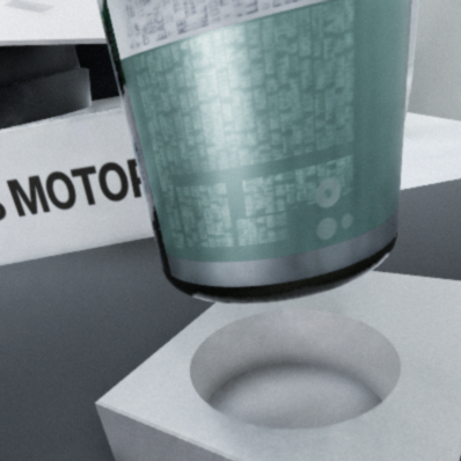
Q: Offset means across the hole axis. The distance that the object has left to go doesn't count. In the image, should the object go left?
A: No
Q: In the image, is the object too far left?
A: Yes
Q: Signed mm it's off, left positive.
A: 3.6 mm
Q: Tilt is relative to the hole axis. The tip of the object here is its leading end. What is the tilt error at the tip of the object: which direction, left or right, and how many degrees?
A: Right, 3°
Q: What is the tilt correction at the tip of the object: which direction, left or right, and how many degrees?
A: Left, 3°
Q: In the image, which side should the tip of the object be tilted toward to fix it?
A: Left
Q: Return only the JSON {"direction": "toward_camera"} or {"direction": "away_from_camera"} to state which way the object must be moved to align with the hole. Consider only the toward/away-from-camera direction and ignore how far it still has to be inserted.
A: {"direction": "toward_camera"}
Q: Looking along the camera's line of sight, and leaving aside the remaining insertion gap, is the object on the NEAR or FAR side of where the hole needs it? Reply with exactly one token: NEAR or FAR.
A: FAR
